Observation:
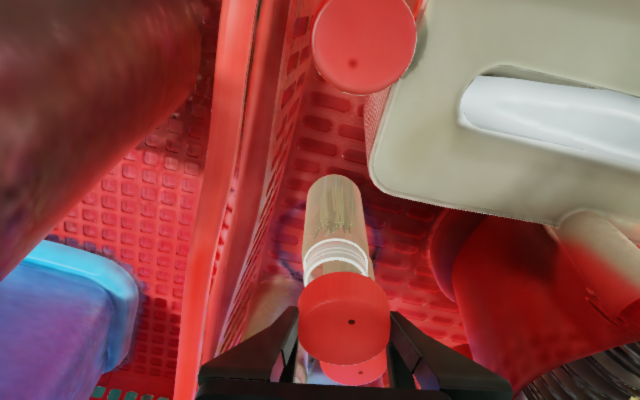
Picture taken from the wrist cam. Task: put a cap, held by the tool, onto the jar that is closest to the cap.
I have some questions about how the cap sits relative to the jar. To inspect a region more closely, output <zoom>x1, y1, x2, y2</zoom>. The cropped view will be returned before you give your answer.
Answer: <zoom>230, 190, 430, 390</zoom>
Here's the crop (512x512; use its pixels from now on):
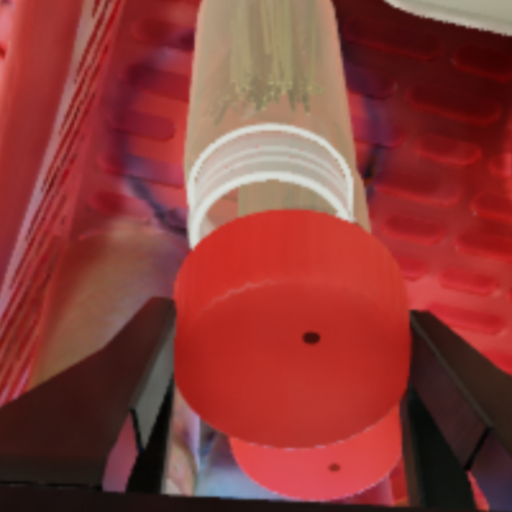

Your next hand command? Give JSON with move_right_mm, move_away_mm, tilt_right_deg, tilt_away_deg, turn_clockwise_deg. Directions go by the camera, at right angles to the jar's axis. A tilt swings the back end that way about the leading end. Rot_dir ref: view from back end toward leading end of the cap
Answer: {"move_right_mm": -3.2, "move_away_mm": 8.8, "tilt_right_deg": 1, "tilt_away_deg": 0, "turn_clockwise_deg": 0}

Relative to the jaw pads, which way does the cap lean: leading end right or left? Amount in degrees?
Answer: 0°

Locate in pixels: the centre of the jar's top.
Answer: (271, 240)

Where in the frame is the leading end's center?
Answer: (289, 300)

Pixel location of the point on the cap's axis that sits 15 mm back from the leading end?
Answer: (291, 362)

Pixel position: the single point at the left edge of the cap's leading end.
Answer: (173, 302)

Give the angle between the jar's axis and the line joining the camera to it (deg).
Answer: 40°

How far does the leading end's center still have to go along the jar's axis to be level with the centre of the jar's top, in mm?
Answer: 28 mm

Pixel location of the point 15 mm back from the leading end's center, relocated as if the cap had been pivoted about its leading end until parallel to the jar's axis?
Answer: (292, 362)

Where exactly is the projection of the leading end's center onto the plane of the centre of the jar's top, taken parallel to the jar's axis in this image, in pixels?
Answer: (285, 206)
